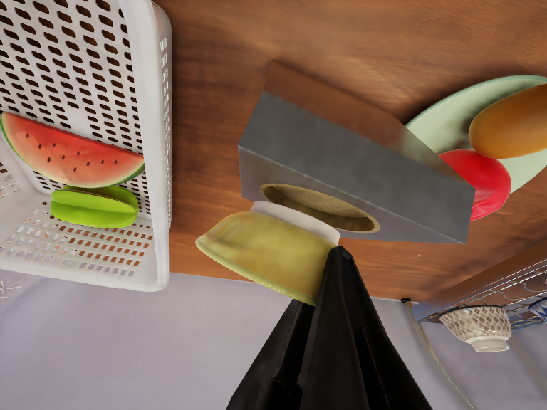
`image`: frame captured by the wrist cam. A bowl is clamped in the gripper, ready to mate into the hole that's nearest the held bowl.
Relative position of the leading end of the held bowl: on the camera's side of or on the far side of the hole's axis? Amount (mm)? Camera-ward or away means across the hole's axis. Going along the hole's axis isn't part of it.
Hard to tell from this view: somewhere between 10.0 mm to the camera's side and 4.0 mm to the far side. I'd look again from closer, or from another side.
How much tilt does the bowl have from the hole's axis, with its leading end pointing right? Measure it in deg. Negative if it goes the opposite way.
1
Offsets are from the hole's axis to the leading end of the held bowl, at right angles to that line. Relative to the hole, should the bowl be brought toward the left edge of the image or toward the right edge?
It should be brought toward the right edge.
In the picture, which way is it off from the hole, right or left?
left
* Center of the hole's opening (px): (314, 211)
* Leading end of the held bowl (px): (295, 218)
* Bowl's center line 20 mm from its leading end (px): (286, 243)
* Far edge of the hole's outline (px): (309, 220)
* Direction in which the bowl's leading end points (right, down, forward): [0.37, -0.91, 0.18]
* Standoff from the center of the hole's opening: 12.2 mm
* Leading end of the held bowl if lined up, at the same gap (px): (309, 225)
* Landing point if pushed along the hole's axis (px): (300, 204)
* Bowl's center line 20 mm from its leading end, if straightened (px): (286, 243)
